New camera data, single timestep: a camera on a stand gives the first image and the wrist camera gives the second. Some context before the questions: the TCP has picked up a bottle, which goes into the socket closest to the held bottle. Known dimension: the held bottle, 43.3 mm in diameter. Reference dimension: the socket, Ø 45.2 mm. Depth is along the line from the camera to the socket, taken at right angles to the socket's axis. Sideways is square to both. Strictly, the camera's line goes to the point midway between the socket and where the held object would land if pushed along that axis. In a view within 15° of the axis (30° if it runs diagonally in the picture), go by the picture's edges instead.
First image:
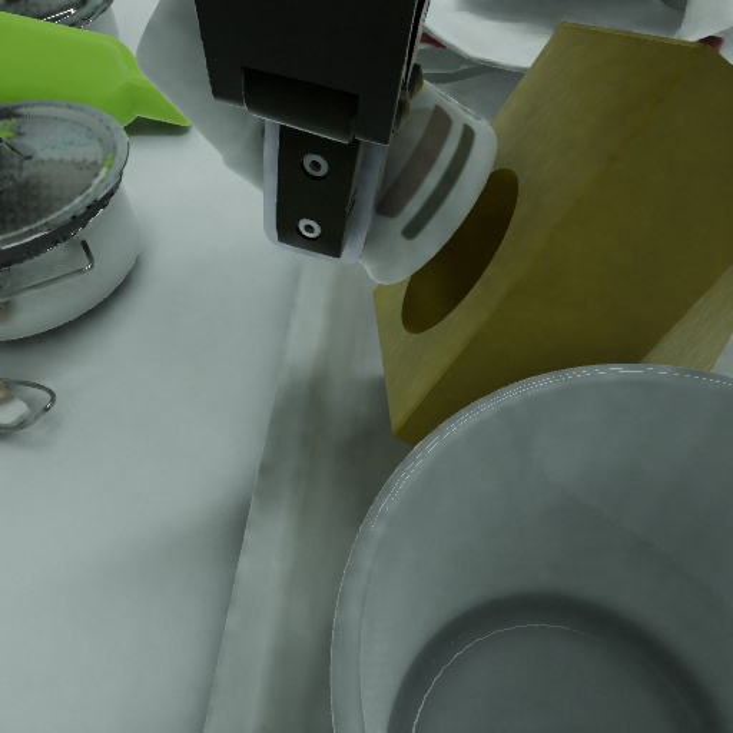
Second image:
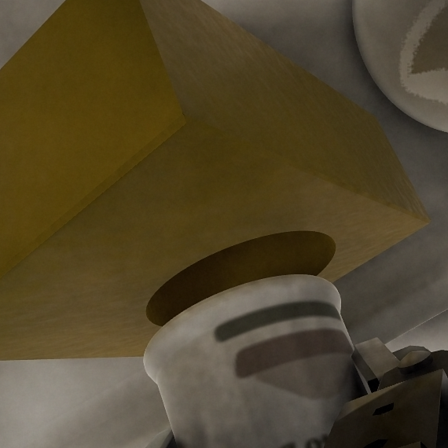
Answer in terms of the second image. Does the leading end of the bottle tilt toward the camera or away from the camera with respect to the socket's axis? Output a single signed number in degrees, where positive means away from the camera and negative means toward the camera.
5
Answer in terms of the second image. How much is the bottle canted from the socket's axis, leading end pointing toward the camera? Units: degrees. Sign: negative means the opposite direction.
-5
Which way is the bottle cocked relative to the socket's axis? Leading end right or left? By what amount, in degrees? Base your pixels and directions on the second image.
0 degrees
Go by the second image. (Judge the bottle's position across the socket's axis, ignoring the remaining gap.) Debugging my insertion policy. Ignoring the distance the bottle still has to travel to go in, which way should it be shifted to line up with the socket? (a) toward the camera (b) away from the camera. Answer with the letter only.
b
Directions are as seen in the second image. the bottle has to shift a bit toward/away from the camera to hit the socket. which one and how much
away, 4 mm
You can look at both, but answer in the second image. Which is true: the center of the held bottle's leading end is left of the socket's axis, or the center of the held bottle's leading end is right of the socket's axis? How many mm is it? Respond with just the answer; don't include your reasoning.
Left, 4 mm
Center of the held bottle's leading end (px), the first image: [432, 207]
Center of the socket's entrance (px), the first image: [454, 251]
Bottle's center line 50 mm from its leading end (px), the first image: [249, 67]
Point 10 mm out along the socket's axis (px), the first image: [421, 230]
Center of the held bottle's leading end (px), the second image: [243, 327]
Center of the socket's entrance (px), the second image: [244, 283]
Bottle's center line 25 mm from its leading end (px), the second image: [284, 440]
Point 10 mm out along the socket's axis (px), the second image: [259, 323]
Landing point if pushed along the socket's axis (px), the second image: [226, 282]
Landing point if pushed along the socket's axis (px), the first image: [468, 231]
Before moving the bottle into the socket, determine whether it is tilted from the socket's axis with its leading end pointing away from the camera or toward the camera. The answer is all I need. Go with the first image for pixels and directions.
Away
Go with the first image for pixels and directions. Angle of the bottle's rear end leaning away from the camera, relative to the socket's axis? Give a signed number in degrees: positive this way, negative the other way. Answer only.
-3
